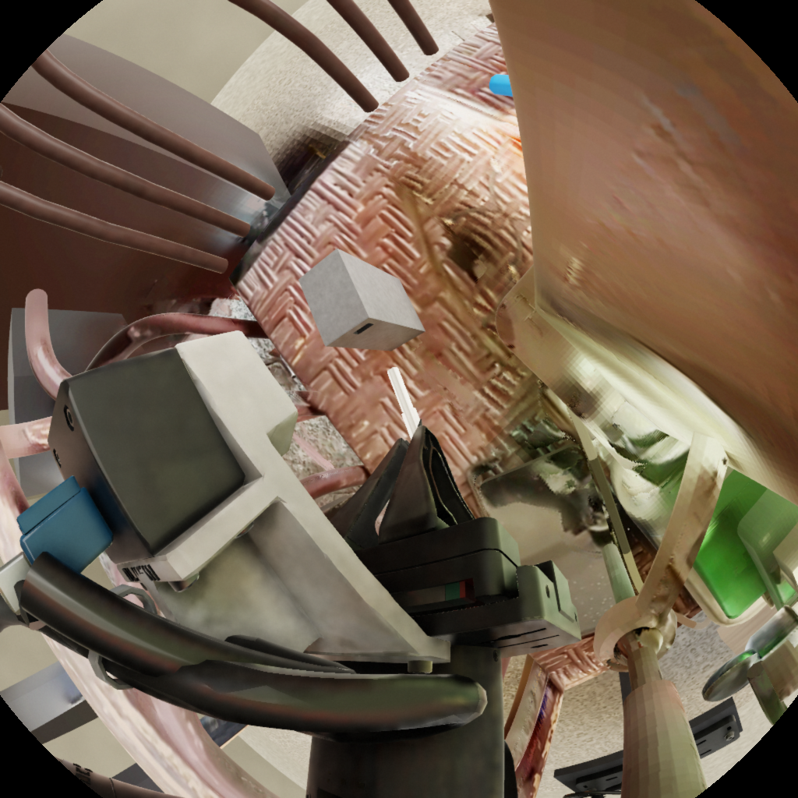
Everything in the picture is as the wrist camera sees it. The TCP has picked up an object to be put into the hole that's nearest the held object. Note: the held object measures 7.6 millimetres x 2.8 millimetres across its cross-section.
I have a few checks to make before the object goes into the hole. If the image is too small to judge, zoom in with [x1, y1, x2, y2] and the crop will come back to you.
[300, 290, 450, 440]
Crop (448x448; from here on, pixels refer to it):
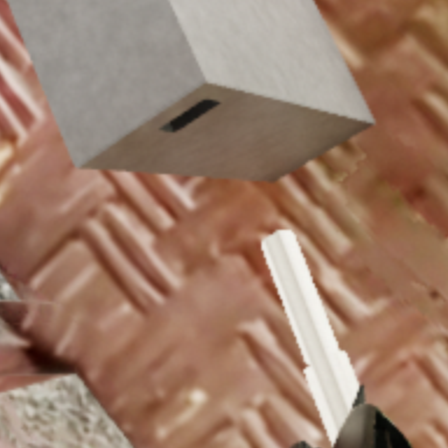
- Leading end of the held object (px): [275, 235]
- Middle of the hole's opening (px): [189, 116]
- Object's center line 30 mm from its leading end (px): [336, 392]
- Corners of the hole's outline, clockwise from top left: [156, 130], [204, 98], [222, 102], [175, 132]
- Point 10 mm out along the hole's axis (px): [211, 165]
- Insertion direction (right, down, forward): [-0.41, -0.91, 0.10]
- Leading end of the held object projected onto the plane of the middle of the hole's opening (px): [218, 111]
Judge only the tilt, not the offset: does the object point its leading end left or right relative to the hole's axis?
Right
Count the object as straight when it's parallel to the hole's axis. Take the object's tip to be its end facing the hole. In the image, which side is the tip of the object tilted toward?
Right
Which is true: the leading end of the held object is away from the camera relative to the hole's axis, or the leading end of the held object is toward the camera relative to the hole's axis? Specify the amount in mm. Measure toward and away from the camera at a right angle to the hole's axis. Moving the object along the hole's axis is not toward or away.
Away, 4.1 mm
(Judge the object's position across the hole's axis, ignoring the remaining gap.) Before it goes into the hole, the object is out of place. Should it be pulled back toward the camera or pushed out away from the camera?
Pulled back
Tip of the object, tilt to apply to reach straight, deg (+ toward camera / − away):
7.7°
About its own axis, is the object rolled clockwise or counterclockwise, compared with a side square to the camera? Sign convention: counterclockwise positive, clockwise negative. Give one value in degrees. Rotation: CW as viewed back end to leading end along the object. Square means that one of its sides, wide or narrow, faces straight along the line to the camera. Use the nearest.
33.4
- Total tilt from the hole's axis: 8.4°
